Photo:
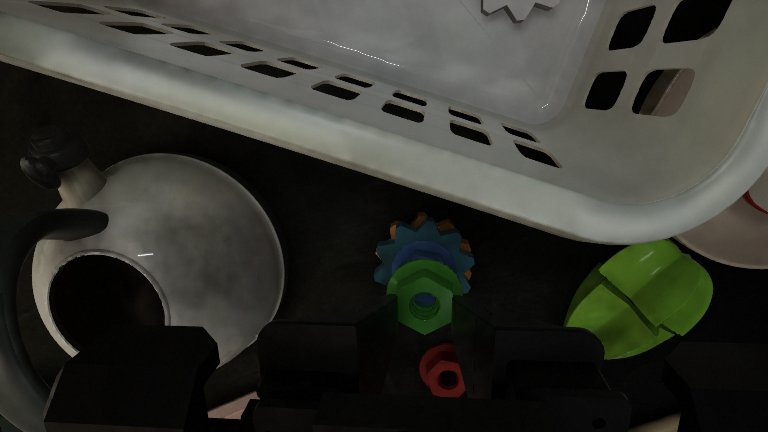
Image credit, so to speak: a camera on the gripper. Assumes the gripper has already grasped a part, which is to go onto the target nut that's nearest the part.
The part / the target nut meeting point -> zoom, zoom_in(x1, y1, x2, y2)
zoom_in(360, 230, 480, 350)
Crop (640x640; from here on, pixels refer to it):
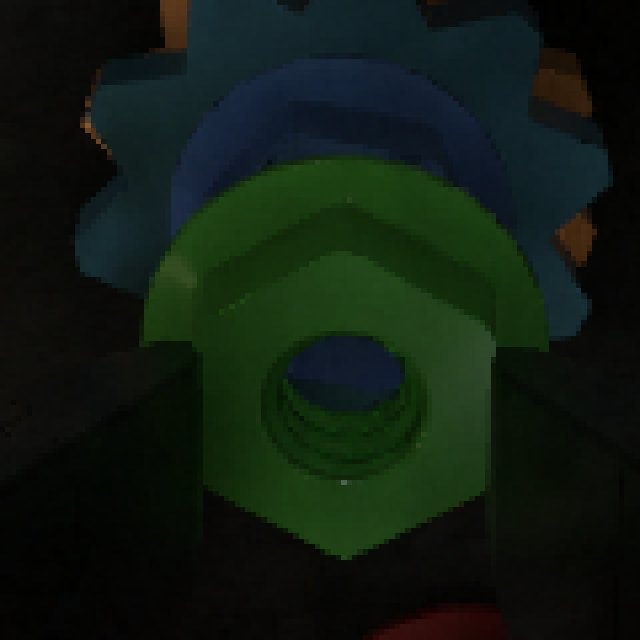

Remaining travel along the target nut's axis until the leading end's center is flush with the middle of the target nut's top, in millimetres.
22.5 mm

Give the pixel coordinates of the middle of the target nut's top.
(340, 267)

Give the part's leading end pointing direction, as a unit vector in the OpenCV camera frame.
[0.09, -0.27, 0.96]

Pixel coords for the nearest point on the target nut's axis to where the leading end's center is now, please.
(342, 371)

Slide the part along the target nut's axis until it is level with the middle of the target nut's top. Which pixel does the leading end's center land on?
(342, 238)

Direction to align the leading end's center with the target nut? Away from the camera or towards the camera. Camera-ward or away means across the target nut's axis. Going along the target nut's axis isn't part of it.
away

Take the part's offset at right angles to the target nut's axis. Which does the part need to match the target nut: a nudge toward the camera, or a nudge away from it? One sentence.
It needs a nudge away from the camera.

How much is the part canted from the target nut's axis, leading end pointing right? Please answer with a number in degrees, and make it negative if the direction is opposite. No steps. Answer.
1

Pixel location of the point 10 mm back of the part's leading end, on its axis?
(343, 394)

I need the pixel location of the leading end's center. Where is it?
(344, 339)
